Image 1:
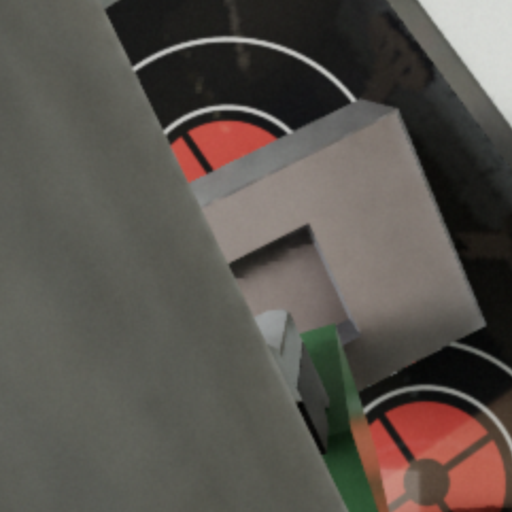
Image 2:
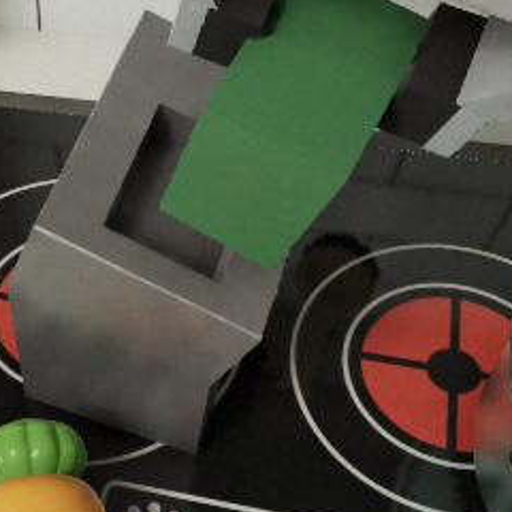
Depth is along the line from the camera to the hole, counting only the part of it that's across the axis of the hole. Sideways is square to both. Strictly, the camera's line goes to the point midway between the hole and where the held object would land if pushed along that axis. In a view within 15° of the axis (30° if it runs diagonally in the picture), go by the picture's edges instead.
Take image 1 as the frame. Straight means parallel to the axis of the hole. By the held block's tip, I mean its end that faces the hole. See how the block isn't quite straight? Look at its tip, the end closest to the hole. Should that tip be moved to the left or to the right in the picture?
Left

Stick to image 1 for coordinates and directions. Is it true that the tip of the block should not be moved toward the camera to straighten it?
No

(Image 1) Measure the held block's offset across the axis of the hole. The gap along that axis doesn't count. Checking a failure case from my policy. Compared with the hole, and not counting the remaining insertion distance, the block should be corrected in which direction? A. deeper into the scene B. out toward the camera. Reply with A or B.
B

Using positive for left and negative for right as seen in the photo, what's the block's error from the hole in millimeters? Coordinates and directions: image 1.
+4 mm

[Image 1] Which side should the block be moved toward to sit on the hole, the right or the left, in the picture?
right

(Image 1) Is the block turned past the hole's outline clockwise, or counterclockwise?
clockwise
